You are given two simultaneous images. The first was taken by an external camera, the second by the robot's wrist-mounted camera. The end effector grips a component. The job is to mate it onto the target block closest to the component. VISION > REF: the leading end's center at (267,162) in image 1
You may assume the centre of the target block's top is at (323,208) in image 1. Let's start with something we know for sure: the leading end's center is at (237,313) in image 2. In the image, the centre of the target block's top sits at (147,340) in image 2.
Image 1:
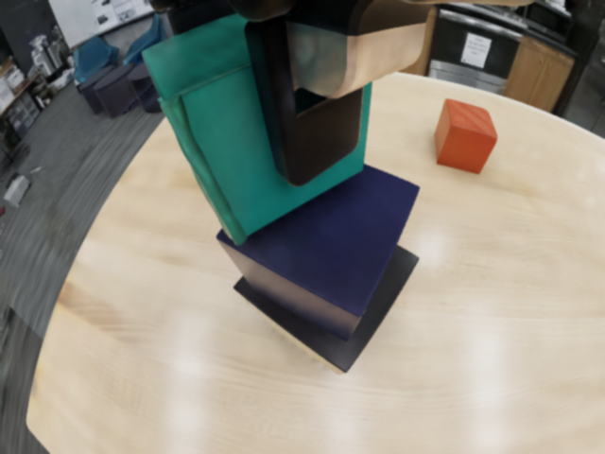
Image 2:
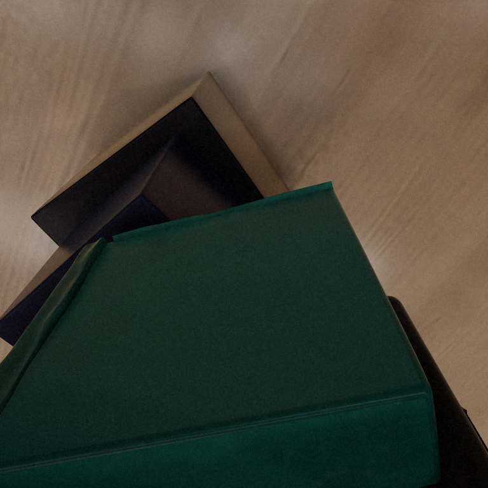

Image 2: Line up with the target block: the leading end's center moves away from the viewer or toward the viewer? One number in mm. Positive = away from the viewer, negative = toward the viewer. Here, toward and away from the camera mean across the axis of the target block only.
15.9
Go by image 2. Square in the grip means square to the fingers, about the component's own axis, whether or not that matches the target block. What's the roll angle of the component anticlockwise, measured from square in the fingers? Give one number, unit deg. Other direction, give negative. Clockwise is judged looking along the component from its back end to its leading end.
-5
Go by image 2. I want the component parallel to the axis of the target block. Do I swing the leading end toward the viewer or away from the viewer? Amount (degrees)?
0°
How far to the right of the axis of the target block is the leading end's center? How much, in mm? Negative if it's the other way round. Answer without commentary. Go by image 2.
17.4
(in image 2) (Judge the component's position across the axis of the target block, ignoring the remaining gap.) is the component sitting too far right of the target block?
yes
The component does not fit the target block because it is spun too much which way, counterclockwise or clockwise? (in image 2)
clockwise
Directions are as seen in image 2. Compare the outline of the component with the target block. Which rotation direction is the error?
Clockwise
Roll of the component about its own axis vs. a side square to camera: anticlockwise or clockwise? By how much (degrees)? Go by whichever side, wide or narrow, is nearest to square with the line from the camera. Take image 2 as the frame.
Anticlockwise, 18°
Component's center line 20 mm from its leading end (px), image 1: (254,113)
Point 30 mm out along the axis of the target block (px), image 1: (320,130)
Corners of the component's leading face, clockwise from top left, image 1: (187,159), (289,108), (365,172), (235,248)
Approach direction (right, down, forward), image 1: [0.08, 0.53, 0.85]
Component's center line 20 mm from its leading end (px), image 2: (233,391)
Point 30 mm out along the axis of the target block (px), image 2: (108,465)
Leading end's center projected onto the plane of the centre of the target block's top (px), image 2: (237,295)
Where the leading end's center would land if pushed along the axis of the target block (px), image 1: (270,174)
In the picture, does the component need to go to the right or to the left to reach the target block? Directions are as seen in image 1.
It needs to go to the right.
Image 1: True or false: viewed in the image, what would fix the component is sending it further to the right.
True
